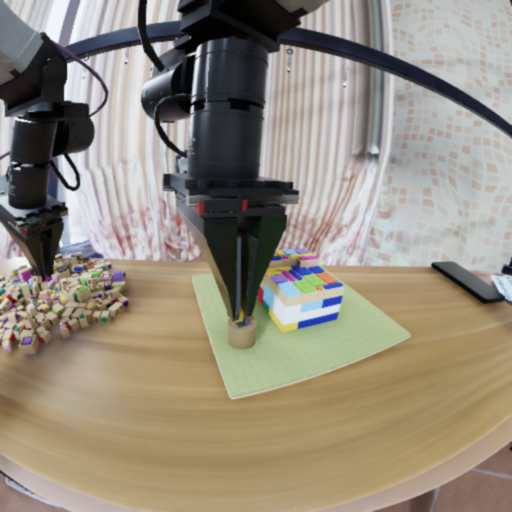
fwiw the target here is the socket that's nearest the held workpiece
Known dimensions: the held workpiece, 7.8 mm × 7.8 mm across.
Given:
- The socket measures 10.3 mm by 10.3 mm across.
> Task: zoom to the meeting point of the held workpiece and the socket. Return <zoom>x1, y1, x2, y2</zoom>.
<zoom>190, 260, 290, 360</zoom>
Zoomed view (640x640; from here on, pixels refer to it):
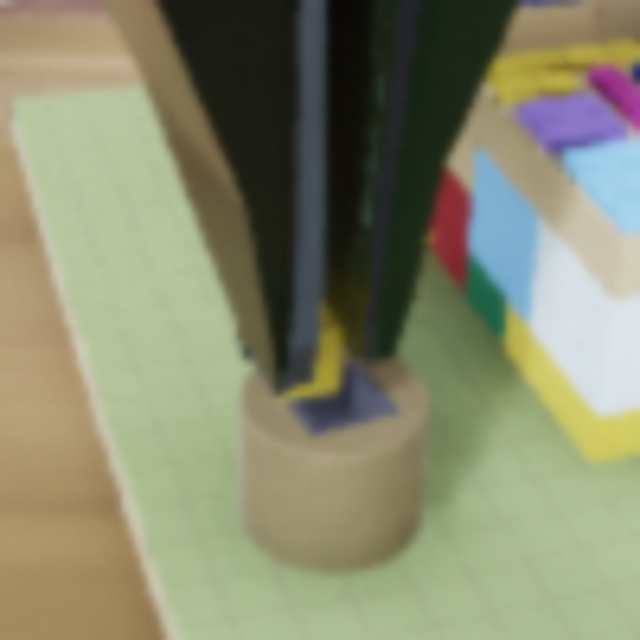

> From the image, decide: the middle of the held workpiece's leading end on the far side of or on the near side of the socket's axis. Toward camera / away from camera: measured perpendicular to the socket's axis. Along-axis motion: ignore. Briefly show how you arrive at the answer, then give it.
Bottom at (300, 378), socket at (335, 396)
Gap along the axis ≈ 6.1 mm
Pushed straight in, it lands at (299, 416)
Its miss has a component of 21.0 px to the near side
Scale that way ≈ 4.64 px/mm
Offset = 21.0 / 4.64 = 4.5 mm
Final answer: Near side
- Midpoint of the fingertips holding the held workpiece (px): (288, 321)
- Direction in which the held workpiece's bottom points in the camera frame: [-0.06, 0.93, 0.35]
